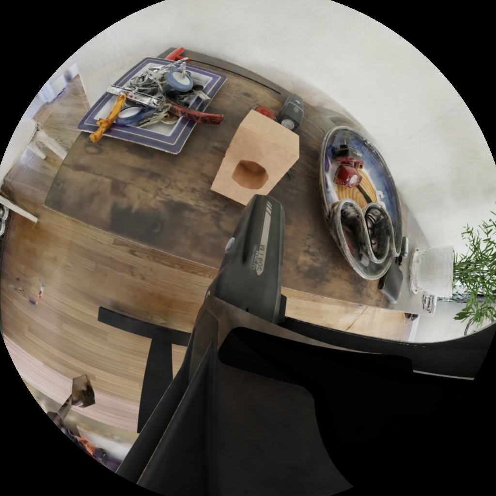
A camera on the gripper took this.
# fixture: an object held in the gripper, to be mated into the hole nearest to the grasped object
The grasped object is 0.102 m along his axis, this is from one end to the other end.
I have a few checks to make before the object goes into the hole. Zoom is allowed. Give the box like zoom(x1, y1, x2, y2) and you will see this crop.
zoom(160, 130, 370, 340)
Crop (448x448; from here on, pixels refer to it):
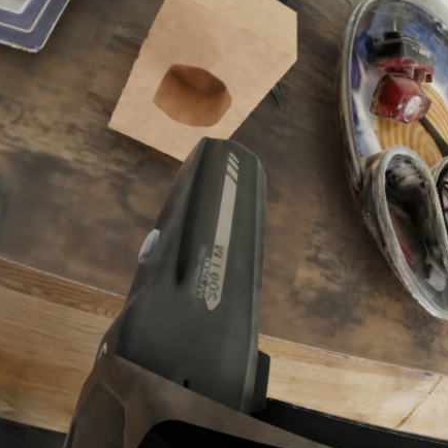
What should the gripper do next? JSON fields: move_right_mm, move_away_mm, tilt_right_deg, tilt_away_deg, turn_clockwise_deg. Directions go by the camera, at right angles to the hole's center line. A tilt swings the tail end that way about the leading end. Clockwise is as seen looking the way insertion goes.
{"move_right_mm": -17.3, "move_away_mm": 5.0, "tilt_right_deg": 0, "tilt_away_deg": 6, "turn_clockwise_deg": 0}
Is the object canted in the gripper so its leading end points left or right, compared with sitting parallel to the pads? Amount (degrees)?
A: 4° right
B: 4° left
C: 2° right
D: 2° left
A
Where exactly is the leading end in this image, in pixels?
(220, 168)
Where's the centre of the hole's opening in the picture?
(190, 97)
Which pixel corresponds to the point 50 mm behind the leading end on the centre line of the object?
(192, 301)
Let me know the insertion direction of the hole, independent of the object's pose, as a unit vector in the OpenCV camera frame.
[0.21, -0.85, 0.48]
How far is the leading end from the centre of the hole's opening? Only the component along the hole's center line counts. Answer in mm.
38.0 mm
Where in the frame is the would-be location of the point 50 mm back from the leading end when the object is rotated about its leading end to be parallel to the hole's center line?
(187, 309)
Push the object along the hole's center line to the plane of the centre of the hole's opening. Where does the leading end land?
(235, 99)
